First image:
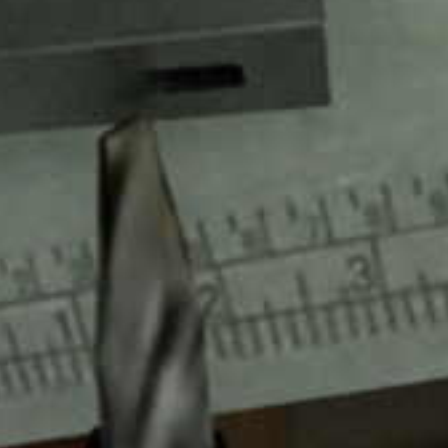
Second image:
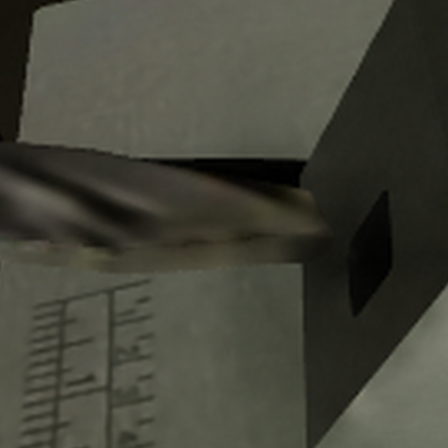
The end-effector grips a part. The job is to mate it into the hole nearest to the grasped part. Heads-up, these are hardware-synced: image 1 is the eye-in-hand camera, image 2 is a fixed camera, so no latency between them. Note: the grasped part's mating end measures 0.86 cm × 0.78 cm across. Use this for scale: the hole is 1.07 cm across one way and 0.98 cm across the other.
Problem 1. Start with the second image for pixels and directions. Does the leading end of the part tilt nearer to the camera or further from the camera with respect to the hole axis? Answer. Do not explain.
nearer
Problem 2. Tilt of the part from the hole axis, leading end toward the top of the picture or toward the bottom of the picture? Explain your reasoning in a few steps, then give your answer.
Leading end at x=331, y=239
30 mm back along its center line: x=57, y=203
If it were straight, that would be at x=58, y=162
The difference has a component of 40.9 px toward the bottom of the picture
At about 9.62 px/mm, that's 40.9 / 9.62 = 4.3 mm
Its back end leans asin(4.3 / 30) = 8° that way, so its leading end points toward the top of the picture
Final answer: up
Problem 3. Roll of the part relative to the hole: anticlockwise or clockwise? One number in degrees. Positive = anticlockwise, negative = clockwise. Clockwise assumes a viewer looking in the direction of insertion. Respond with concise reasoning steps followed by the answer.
Across its leading end, its midline runs from x=330, y=252 to x=332, y=227
Matched to the hole, that would run from x=331, y=249 to x=331, y=230
So it's rolled about 17° clockwise
Final answer: -17
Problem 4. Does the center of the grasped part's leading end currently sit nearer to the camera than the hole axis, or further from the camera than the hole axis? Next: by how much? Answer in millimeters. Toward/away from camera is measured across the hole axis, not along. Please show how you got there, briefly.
The second image: leading end at x=331, y=239, hole at x=369, y=254
The first image: leading end at x=134, y=108, hole at x=192, y=78
Let g be the gap along the axis, d the offset away from the second image's camera, and s the offset downward in the second image
s ≈ -0.4 mm
In the second image it looks 4.5 mm out along the axis: 0.93 g + 0.36 d = 4.5
In the first image it looks -6.6 mm across the axis (right is positive): -0.66 d + 0.75 s = -6.6
Solving: g = 1.1 mm, d = 9.5 mm
Final answer: further, 9.5 mm
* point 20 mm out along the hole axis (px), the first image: x=206, y=272
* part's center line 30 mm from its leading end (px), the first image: x=146, y=386
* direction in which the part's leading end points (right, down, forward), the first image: [-0.04, -1.00, 0.08]
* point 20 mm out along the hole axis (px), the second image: x=175, y=199
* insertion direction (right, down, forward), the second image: [0.93, 0.24, 0.28]
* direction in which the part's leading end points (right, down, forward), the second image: [0.99, 0.13, 0.08]
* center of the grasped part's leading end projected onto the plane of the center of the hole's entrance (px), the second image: x=340, y=242
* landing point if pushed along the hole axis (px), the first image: x=133, y=99
